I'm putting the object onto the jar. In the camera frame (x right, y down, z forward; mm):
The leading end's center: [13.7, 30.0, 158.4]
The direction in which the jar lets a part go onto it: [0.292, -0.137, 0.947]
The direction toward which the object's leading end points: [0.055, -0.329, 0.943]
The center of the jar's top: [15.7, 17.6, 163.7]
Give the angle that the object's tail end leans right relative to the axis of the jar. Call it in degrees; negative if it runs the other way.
13.5
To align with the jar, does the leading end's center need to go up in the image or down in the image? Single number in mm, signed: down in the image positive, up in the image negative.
-12
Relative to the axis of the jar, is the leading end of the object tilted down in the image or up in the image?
up
